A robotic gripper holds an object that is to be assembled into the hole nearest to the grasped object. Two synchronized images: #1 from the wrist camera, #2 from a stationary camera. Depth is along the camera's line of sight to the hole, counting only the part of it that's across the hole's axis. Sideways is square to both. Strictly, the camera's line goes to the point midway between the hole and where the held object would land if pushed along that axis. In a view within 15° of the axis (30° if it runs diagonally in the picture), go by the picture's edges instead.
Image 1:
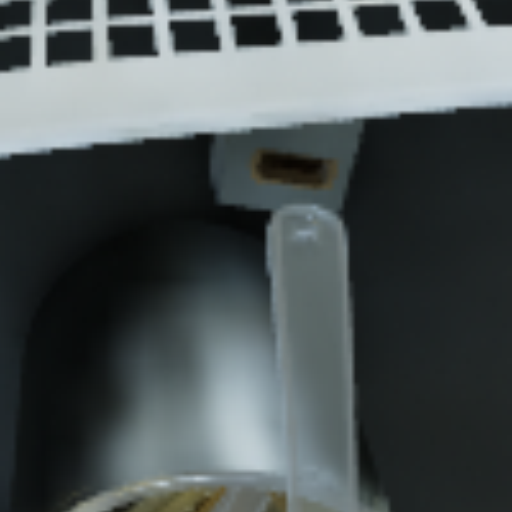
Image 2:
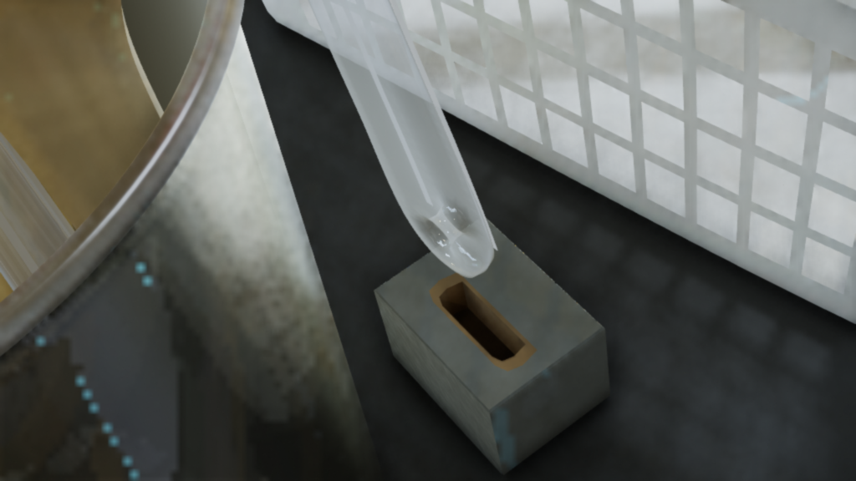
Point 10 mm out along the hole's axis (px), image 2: (474, 294)
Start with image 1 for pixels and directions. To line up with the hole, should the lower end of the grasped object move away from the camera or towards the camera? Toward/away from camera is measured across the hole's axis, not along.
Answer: Towards
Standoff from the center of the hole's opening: 22.4 mm
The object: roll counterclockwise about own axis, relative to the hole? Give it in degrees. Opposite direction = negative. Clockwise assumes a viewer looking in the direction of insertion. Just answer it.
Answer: 6
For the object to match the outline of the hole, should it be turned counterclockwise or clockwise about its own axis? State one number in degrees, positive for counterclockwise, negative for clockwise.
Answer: -6
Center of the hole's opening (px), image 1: (293, 170)
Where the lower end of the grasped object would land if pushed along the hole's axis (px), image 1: (293, 177)
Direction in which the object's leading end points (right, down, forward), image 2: [0.26, 0.61, 0.75]
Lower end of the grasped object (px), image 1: (303, 210)
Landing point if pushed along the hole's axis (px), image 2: (474, 327)
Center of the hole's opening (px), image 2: (480, 321)
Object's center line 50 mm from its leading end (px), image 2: (390, 92)
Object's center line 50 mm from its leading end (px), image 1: (311, 310)
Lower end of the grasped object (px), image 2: (461, 264)
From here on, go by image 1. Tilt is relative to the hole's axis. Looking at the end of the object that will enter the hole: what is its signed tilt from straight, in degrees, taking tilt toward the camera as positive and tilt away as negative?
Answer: 2°
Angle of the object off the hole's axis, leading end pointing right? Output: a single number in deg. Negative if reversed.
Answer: 7
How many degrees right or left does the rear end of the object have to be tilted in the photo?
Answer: 7° right.
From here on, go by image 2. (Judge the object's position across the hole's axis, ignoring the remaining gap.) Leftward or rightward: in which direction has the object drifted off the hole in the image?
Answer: Leftward
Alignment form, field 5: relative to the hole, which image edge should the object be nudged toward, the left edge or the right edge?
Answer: Right edge
